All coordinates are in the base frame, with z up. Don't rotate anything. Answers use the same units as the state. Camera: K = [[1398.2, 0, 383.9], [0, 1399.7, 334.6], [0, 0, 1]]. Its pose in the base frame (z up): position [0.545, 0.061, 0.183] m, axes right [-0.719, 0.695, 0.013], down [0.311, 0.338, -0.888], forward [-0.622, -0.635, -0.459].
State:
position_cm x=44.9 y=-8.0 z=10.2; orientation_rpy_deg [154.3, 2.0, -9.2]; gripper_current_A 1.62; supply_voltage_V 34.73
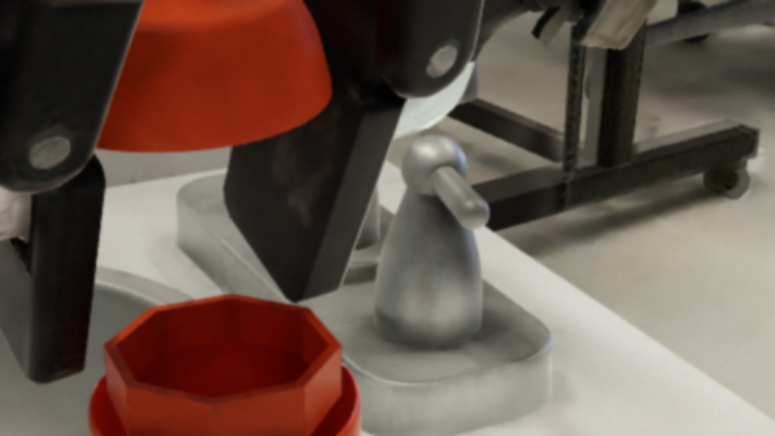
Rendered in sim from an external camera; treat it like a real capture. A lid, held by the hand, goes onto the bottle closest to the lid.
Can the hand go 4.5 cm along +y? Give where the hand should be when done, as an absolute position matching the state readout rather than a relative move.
x=44.9 y=-3.5 z=10.2
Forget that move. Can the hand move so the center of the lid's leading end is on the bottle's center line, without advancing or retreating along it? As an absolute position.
x=44.9 y=-7.5 z=10.2
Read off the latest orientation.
[154.3, 2.0, -9.2]
